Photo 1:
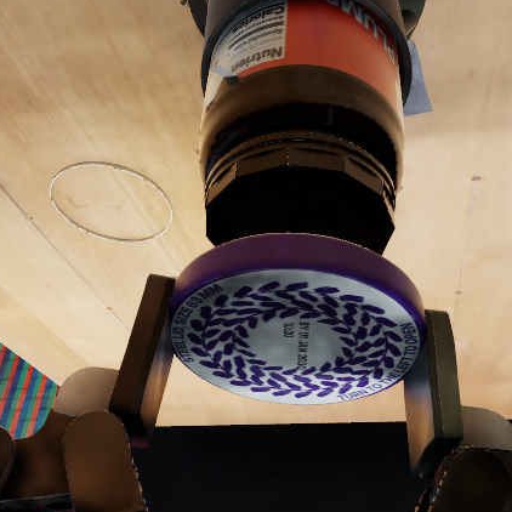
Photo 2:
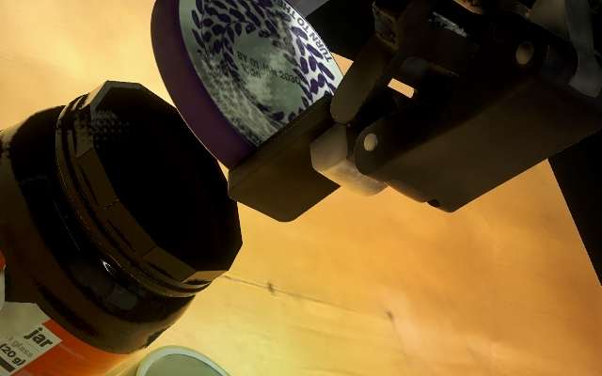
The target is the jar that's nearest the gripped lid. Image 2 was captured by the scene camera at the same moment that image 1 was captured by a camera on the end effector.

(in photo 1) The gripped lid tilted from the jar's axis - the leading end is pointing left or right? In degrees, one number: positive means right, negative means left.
2

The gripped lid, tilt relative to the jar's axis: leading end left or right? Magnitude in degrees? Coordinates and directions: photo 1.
Right, 2 degrees

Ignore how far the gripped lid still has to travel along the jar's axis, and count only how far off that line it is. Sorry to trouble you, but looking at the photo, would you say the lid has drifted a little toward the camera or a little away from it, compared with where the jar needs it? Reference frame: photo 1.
toward

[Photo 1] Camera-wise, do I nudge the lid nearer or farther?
farther

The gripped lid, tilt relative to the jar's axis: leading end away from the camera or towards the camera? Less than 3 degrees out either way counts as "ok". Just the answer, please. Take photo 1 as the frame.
Away
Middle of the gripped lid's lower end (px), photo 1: (296,316)
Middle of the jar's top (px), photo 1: (299,232)
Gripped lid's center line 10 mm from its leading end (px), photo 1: (294,348)
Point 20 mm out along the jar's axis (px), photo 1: (297,285)
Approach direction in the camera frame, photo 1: [0.03, -0.85, 0.53]
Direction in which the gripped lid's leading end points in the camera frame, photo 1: [0.06, -0.79, 0.60]
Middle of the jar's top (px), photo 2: (167,174)
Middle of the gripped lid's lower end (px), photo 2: (244,90)
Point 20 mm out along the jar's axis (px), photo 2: (223,136)
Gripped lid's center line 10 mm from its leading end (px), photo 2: (271,70)
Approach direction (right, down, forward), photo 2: [-0.76, 0.50, 0.43]
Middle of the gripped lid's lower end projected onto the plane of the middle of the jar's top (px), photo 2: (142,160)
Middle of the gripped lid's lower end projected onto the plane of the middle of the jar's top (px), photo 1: (300,211)

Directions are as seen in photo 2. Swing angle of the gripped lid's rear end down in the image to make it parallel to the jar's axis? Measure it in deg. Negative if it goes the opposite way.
2

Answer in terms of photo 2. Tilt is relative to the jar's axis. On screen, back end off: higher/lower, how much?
Higher, 2°
